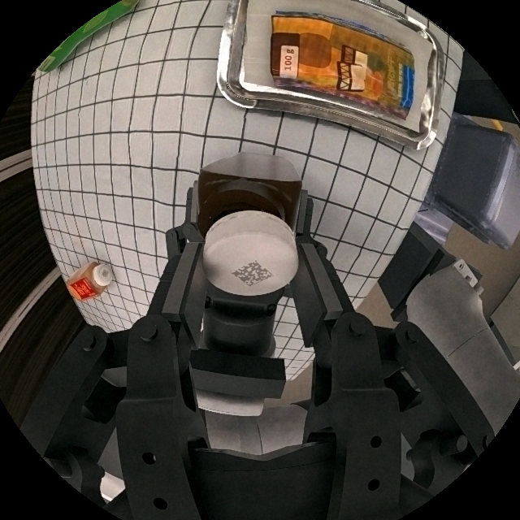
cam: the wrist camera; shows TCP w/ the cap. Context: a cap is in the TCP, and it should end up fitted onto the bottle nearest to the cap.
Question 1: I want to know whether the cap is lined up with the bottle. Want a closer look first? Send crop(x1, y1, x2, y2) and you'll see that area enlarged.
crop(130, 150, 310, 330)
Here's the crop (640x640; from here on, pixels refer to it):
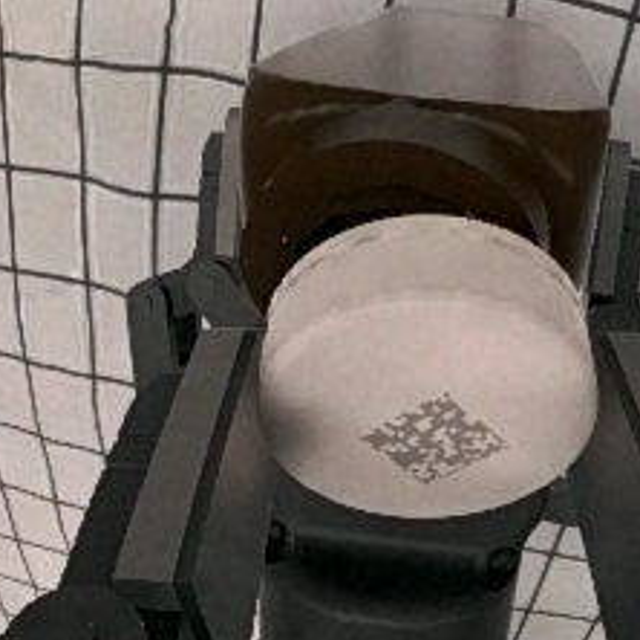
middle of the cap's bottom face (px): (426, 346)
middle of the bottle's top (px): (386, 317)
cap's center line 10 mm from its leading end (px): (427, 411)
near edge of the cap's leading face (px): (469, 217)
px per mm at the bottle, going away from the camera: 6.6
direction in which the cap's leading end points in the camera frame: [-0.05, -0.75, 0.66]
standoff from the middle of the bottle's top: 7.1 mm
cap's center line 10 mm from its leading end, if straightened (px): (416, 395)
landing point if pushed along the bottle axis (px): (431, 317)

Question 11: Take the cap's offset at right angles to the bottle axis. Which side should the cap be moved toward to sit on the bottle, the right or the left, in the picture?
left

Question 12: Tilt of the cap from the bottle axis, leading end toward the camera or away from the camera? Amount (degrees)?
12° toward

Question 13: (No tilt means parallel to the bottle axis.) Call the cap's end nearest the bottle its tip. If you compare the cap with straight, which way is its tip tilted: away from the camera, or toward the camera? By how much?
Toward the camera, 12 degrees

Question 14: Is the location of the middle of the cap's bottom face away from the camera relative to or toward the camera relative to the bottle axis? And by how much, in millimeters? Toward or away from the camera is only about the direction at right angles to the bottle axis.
1.5 mm toward

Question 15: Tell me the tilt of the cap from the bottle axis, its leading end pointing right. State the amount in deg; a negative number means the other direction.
-9

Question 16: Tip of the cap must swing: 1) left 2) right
2
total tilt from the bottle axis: 15°
